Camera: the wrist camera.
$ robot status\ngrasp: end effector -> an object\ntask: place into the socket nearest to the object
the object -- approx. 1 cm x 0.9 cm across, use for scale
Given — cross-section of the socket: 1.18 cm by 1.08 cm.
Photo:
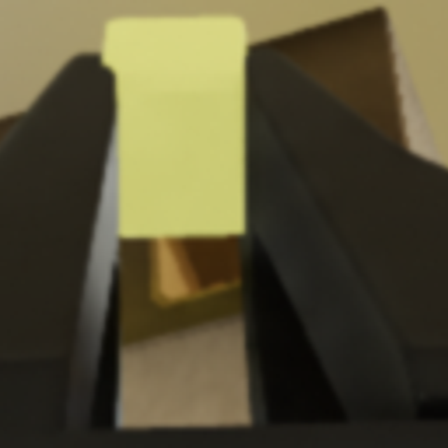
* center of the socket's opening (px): (233, 234)
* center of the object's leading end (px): (181, 206)
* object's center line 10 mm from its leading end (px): (175, 92)
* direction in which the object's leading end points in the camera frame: [0.05, 0.87, 0.49]
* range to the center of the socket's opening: 21.4 cm
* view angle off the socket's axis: 53°
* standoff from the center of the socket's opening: 7 mm
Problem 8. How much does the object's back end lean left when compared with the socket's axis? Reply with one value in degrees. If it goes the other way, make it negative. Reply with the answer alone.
-16
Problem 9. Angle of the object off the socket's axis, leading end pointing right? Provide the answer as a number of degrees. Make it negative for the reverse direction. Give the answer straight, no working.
-16
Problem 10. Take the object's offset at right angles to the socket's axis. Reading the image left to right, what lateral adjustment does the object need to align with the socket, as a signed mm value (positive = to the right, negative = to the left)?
+3 mm
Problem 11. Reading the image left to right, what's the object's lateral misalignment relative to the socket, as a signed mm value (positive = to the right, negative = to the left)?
-3 mm
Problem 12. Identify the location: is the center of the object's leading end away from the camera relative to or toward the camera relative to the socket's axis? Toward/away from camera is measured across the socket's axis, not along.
toward
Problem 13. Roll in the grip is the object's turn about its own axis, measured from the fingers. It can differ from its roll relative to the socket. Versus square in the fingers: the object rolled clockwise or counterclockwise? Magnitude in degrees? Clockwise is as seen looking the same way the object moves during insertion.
clockwise, 4°
